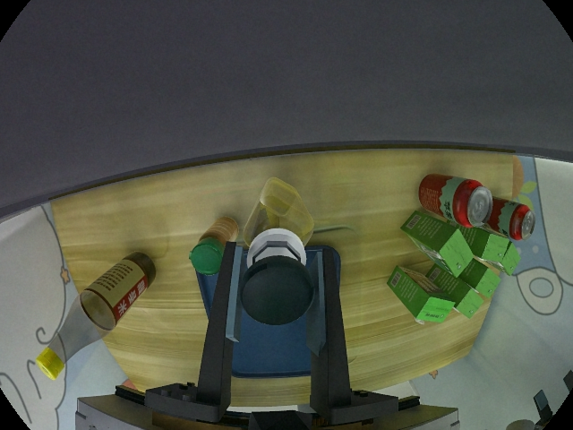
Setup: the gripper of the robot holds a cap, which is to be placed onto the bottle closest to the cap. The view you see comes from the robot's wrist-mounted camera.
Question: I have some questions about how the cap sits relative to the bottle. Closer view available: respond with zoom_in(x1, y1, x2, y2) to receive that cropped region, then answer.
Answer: zoom_in(220, 230, 330, 340)
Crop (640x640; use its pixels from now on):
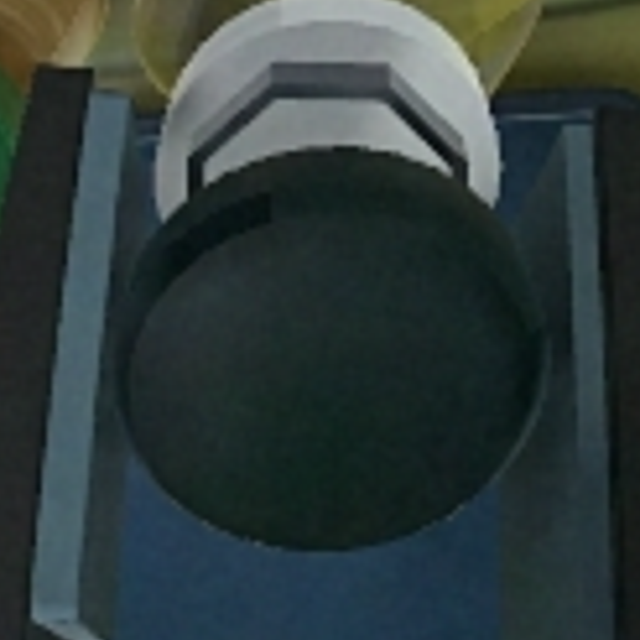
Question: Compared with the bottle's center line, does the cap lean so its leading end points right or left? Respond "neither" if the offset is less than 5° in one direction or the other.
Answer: neither
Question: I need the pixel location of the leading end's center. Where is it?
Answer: (328,336)
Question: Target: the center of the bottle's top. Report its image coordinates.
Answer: (327,213)
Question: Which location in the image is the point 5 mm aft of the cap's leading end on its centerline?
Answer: (329,367)
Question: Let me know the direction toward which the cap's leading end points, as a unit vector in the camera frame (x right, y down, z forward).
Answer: [-0.06, -0.17, 0.98]
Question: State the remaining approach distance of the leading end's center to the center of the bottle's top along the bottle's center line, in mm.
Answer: 20.5 mm
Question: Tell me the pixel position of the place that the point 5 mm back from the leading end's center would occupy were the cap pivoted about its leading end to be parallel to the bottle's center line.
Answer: (328,372)
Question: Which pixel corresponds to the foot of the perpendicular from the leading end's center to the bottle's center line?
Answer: (327,335)
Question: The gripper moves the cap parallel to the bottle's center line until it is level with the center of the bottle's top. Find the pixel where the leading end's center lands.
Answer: (327,213)
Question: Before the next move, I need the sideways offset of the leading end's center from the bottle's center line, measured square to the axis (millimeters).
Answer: 0.0
